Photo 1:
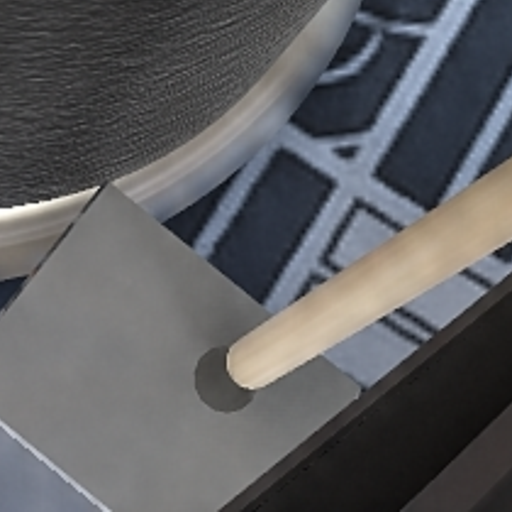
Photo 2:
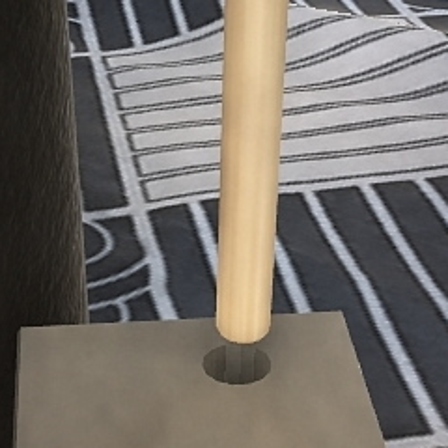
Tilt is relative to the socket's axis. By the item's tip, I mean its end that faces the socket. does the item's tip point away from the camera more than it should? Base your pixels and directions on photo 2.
yes
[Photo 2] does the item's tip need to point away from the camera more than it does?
no
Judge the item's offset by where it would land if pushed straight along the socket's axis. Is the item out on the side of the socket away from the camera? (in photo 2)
Yes
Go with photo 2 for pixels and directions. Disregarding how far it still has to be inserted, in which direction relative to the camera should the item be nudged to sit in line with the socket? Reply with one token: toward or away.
toward
